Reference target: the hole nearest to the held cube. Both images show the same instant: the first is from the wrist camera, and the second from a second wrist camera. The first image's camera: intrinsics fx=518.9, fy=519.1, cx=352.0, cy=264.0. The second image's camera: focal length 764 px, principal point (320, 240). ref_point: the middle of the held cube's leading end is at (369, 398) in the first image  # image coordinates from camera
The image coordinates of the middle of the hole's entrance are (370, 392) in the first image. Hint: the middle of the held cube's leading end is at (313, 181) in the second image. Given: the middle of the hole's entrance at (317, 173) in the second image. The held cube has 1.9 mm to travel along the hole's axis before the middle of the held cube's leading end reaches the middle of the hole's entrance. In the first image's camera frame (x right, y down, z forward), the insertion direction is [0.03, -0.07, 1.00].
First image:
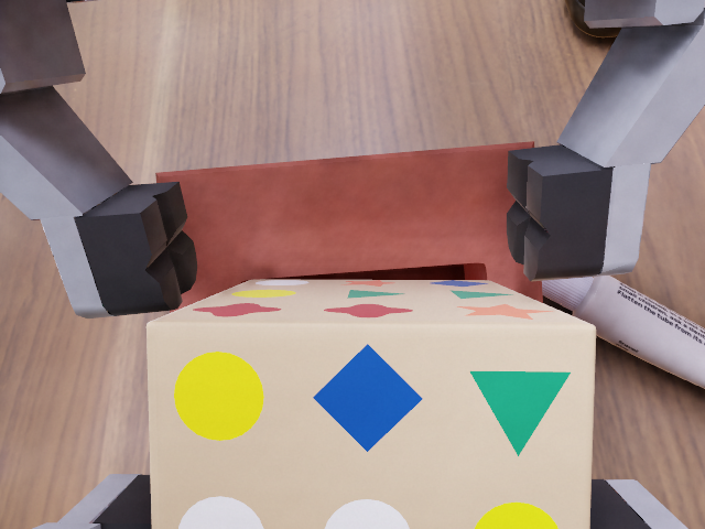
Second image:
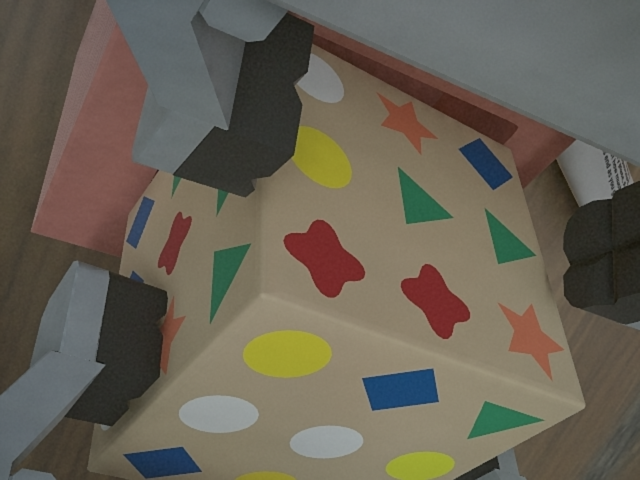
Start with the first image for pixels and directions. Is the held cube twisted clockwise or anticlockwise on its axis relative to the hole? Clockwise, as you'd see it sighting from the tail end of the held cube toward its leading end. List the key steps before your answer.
Across its leading end, its midline runs from (250, 396) to (489, 399)
Matched to the hole, that would run from (251, 405) to (489, 390)
So it's rolled about 4° clockwise
Answer: clockwise
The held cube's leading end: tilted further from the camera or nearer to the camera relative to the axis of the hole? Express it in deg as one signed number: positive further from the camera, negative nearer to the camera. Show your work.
If it were straight, the held cube would be seen about 19° from end-on
It's seen about 18° from end-on
Its tail end leans 19 - 18 = 1° nearer to the camera, so its leading end points further from the camera
Answer: 1
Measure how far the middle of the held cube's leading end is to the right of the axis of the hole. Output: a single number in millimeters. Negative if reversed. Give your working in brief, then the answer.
Leading end at (369, 398), hole at (370, 392)
Gap along the axis ≈ 1.9 mm
Pushed straight in, it lands at (369, 395)
Its miss has a component of 1.7 px to the left
Scale that way ≈ 4.19 px/mm
Offset = 1.7 / 4.19 = 0.4 mm
Answer: -0.4
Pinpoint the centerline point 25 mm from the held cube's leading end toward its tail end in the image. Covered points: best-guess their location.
(368, 441)
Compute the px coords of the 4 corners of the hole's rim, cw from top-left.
(239, 280), (486, 262), (500, 502), (261, 516)
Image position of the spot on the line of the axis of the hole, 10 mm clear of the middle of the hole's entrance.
(371, 406)
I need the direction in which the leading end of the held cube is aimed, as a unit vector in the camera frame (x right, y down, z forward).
[0.04, -0.07, 1.00]
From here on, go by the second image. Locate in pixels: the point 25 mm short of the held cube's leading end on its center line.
(318, 280)
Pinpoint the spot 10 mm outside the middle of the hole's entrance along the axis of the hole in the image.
(319, 209)
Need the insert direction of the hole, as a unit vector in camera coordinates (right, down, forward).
[-0.04, -0.77, 0.64]
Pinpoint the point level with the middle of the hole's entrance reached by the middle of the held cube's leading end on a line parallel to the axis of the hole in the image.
(313, 175)
